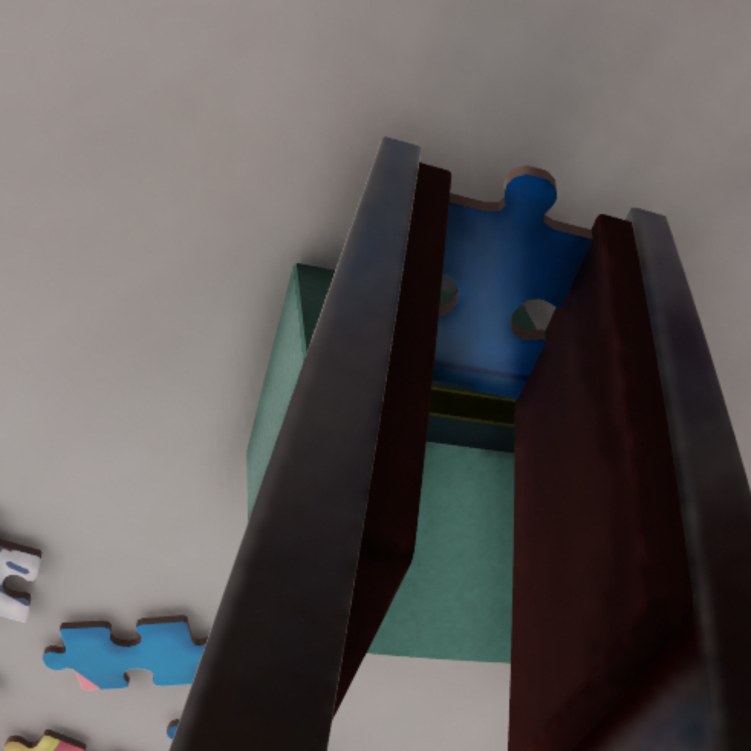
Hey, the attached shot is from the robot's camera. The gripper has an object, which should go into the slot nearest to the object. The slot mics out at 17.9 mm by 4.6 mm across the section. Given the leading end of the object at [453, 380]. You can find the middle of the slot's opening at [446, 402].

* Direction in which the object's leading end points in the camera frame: [-0.24, 0.81, 0.53]
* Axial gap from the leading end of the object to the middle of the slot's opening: 3.8 mm
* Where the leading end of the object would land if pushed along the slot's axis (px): [442, 411]
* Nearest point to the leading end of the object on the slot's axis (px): [456, 371]
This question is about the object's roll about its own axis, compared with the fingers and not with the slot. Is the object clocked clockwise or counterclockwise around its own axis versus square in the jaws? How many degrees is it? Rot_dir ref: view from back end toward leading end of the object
1 degree counterclockwise
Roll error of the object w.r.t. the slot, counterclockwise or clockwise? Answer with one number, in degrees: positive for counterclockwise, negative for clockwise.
-9
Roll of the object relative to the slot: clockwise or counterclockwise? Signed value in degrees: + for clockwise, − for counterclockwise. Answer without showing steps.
9
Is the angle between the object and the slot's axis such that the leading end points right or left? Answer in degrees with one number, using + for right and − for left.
-3
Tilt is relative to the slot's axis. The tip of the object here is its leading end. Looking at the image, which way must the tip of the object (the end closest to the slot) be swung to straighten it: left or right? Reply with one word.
right
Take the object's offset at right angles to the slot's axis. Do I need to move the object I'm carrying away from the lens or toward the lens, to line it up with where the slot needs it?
I need to move it away from the lens.
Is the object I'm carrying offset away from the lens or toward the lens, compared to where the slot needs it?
It's offset toward the lens.
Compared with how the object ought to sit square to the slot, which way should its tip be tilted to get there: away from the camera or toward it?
Toward it
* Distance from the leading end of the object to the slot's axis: 1.9 mm
